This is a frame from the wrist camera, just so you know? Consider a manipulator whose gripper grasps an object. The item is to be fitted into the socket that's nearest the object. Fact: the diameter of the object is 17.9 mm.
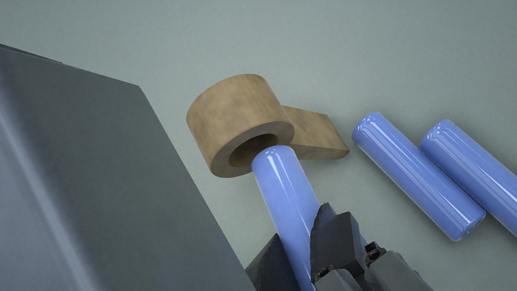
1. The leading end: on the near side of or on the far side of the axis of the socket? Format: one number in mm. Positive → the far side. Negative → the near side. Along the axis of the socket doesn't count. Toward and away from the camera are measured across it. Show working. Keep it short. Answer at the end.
Leading end at (272, 159), socket at (253, 150)
Gap along the axis ≈ 5.7 mm
Pushed straight in, it lands at (265, 147)
Its miss has a component of 3.2 px to the far side
Scale that way ≈ 1.07 px/mm
Offset = 3.2 / 1.07 = 3.0 mm
So: 3.0
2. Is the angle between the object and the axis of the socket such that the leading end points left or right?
Right
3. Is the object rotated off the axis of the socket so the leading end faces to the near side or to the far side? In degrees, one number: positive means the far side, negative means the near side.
14
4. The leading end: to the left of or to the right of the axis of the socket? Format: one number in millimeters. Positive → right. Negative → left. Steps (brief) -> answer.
Leading end at (272, 159), socket at (253, 150)
Gap along the axis ≈ 5.7 mm
Pushed straight in, it lands at (265, 147)
Its miss has a component of 12.2 px right
Scale that way ≈ 2.56 px/mm
Offset = 12.2 / 2.56 = 4.8 mm
So: 4.8
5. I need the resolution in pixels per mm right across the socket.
2.6
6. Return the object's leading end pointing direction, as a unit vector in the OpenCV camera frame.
[-0.31, -0.72, 0.62]
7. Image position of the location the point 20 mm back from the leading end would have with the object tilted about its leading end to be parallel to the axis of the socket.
(296, 202)
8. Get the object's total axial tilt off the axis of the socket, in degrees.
14
